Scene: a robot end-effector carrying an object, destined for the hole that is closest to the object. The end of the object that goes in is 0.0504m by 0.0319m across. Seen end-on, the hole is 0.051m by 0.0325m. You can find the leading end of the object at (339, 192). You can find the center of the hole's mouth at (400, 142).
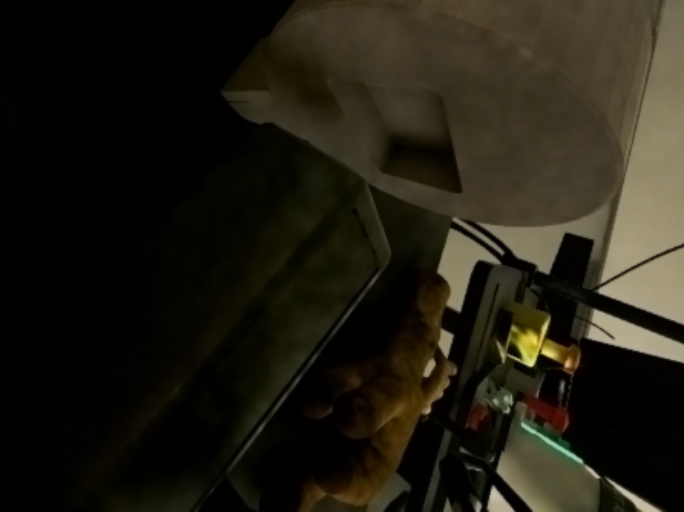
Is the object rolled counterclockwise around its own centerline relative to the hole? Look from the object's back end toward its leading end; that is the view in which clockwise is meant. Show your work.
Across its leading end, its midline runs from (301, 167) to (385, 221)
Matched to the hole, that would run from (303, 170) to (384, 218)
So it's rolled about 6° clockwise
So: No

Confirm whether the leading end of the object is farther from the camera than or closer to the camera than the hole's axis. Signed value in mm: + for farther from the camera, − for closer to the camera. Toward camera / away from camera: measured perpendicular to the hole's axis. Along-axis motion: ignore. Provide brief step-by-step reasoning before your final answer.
Leading end at (339, 192), hole at (400, 142)
Gap along the axis ≈ 23.5 mm
Pushed straight in, it lands at (376, 124)
Its miss has a component of 4.7 px closer to the camera
Scale that way ≈ 1.57 px/mm
Offset = 4.7 / 1.57 = 3.0 mm
So: -3.0

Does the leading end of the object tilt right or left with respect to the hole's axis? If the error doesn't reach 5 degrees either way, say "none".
Right

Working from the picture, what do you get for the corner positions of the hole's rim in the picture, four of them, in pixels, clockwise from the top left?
(323, 78), (440, 89), (467, 197), (378, 171)

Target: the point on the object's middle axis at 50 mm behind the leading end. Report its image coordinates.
(205, 350)

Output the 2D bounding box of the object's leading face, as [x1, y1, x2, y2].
[270, 117, 397, 255]

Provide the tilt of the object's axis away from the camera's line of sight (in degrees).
76 degrees
